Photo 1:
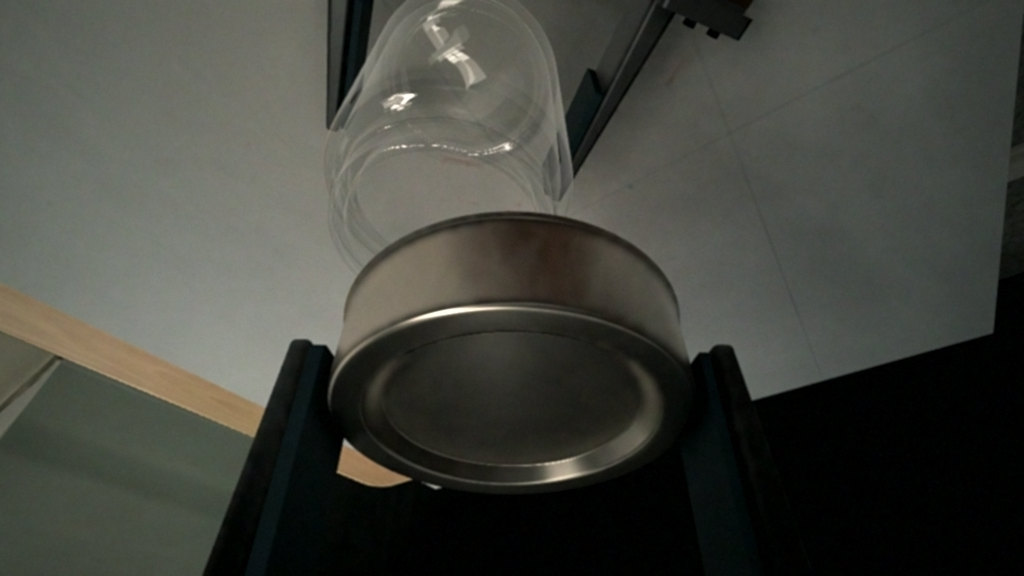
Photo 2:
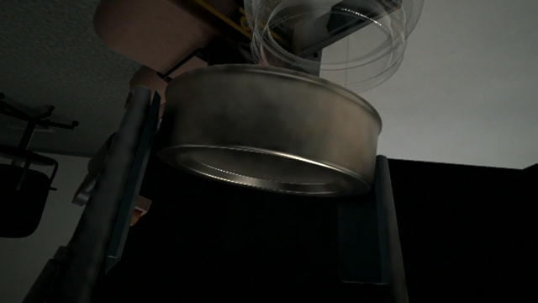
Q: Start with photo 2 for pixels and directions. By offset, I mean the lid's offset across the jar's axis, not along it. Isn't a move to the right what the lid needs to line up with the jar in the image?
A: Yes
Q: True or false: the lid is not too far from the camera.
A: True
